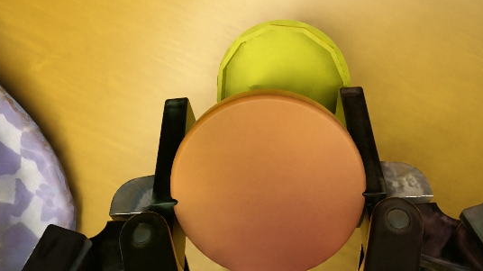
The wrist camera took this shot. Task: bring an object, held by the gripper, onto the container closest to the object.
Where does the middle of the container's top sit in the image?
[280, 91]
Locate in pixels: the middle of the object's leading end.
[268, 178]
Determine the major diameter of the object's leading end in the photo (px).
183
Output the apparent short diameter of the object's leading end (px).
171
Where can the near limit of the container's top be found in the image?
[302, 28]
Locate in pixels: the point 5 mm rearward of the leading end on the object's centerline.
[267, 185]
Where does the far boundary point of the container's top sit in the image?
[260, 150]
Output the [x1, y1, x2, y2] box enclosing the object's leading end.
[177, 88, 360, 260]
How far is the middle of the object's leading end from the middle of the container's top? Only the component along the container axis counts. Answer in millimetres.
Hard to tell from nearly end-on: probably 27 to 43 mm. A look from the side would settle it.
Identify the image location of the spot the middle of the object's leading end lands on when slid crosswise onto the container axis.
[270, 114]
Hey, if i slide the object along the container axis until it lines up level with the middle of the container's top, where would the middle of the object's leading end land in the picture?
[278, 143]
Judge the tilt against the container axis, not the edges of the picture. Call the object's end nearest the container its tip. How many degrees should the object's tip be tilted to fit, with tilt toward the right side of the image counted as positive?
5°
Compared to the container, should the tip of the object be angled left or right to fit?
Right.
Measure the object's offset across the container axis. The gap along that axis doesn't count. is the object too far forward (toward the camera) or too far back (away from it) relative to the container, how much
too far back, 17.5 mm
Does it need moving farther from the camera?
No.
